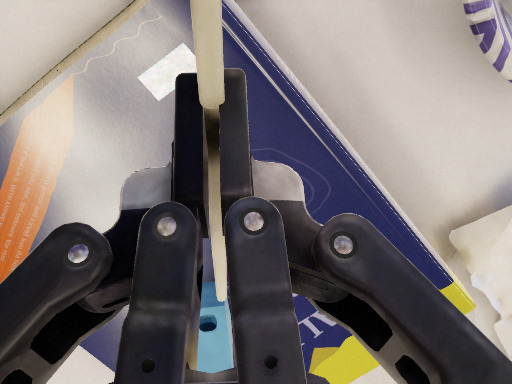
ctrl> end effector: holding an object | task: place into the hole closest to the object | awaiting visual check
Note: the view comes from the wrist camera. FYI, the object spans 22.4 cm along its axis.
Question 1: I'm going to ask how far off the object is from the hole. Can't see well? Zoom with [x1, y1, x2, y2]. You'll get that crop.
[170, 250, 270, 350]
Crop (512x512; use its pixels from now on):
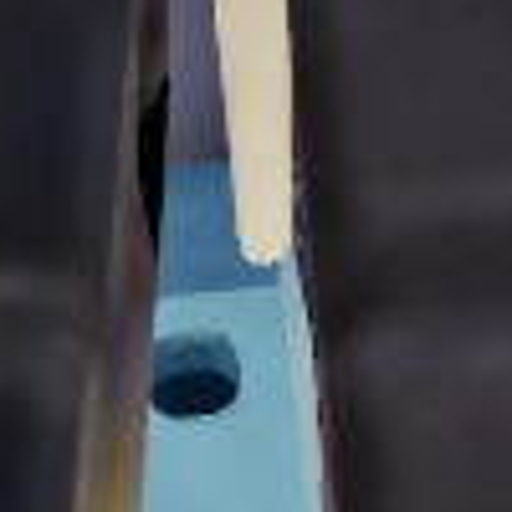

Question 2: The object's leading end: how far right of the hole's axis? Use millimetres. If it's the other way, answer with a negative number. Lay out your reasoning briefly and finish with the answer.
Leading end at (265, 247), hole at (192, 373)
Gap along the axis ≈ 16.7 mm
Pushed straight in, it lands at (264, 305)
Its miss has a component of 73.7 px right
Scale that way ≈ 11.1 px/mm
Offset = 73.7 / 11.1 = 6.6 mm
Final answer: 6.6

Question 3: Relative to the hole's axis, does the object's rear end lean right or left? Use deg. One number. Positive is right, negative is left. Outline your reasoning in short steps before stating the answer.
Leading end at (265, 247)
30 mm back along its center line: (257, 118)
If it were straight, that would be at (266, 127)
The difference has a component of 8.7 px left
At about 12.88 px/mm, that's 8.7 / 12.88 = 0.7 mm
Its rear end leans asin(0.7 / 30) = 1° that way, so its leading end points right
Final answer: -1

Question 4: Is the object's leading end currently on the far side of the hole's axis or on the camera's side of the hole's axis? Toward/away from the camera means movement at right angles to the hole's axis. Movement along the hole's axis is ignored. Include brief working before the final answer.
Leading end at (265, 247), hole at (192, 373)
Gap along the axis ≈ 16.7 mm
Pushed straight in, it lands at (264, 305)
Its miss has a component of 65.7 px away from the camera
Scale that way ≈ 10.84 px/mm
Offset = 65.7 / 10.84 = 6.1 mm
Final answer: Far side

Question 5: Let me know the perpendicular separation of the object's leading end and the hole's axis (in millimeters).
9.0
